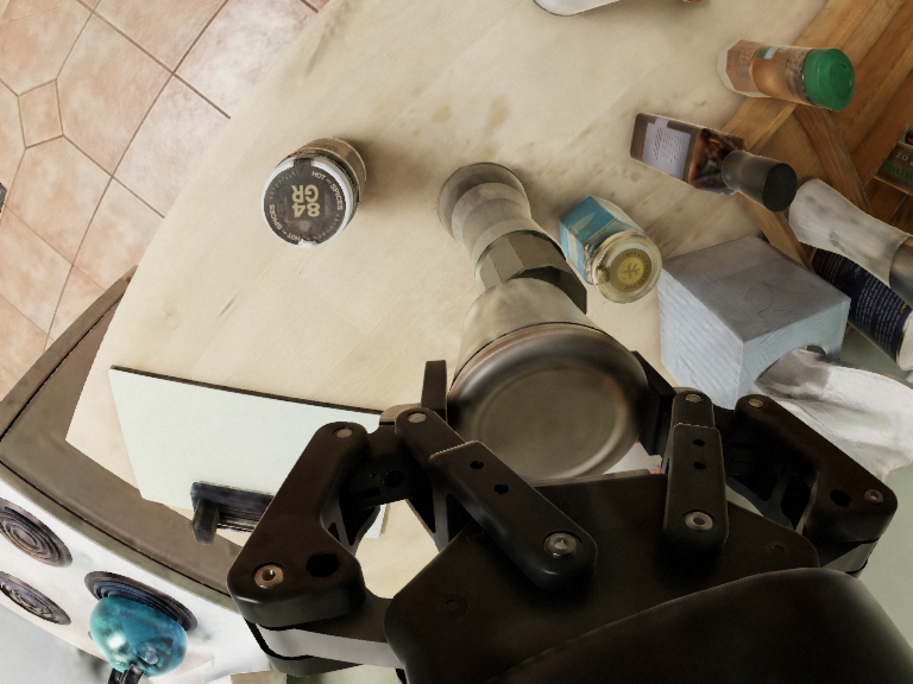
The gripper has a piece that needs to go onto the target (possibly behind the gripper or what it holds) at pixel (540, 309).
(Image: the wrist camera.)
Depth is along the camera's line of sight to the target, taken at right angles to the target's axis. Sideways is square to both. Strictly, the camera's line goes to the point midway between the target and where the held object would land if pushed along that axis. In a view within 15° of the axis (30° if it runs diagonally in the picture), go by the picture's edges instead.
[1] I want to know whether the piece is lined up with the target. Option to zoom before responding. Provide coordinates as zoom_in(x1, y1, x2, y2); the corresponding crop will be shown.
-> zoom_in(390, 250, 670, 530)
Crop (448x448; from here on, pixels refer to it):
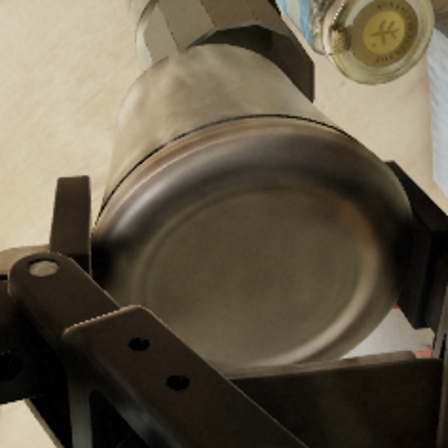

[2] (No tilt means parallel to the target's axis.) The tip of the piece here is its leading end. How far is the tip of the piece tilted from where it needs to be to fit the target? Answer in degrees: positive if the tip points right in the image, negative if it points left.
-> +2°

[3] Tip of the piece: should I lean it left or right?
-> Left.

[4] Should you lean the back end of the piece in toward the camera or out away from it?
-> away

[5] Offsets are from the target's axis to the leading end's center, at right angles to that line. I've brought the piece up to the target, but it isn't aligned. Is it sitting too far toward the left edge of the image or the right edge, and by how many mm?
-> The left edge, 11.8 mm

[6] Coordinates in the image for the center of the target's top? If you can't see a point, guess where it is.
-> (241, 94)

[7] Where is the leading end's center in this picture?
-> (209, 131)

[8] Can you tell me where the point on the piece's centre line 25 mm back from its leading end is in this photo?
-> (226, 183)

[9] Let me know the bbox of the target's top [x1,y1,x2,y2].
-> [163, 19, 315, 162]

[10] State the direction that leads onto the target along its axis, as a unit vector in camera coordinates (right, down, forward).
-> [-0.10, -0.53, 0.84]

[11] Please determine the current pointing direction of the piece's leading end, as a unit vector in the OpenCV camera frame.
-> [-0.04, -0.49, 0.87]

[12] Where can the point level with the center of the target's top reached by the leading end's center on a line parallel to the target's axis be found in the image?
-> (200, 111)

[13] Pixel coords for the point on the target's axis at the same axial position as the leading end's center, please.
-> (251, 113)
